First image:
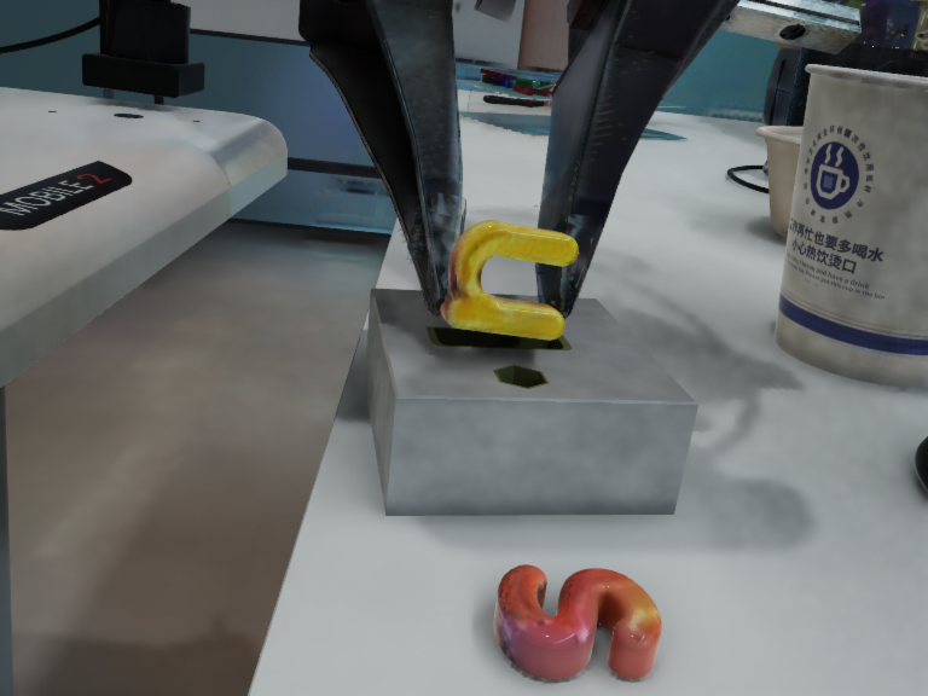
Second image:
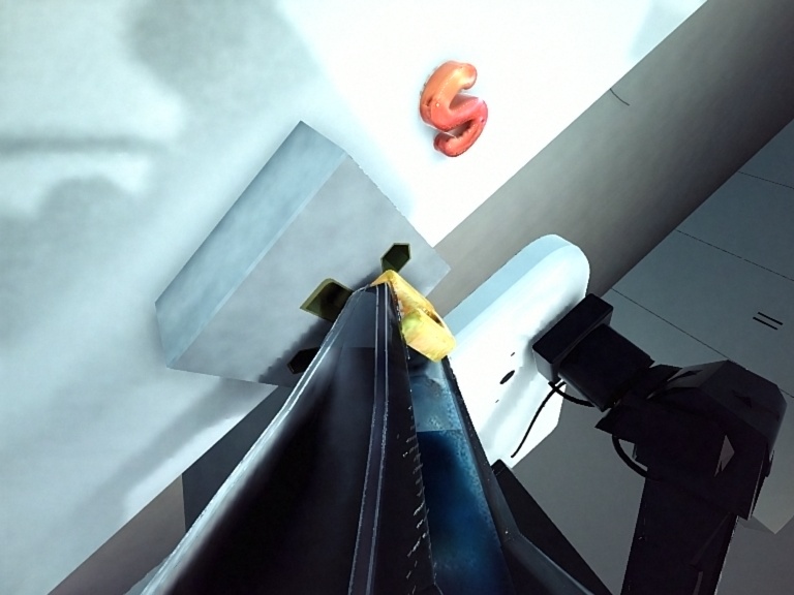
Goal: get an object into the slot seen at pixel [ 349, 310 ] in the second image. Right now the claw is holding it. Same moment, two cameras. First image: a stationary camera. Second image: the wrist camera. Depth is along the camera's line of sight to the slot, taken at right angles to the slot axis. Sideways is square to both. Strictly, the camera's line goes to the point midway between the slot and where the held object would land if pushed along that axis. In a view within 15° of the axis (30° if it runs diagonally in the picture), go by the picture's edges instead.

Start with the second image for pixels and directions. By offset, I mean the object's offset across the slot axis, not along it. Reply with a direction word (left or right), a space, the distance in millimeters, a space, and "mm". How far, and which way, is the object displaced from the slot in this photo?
right 15 mm
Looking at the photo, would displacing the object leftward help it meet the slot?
Yes
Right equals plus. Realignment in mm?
-15 mm
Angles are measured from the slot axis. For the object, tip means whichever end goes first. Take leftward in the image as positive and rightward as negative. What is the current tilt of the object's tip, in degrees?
-8°
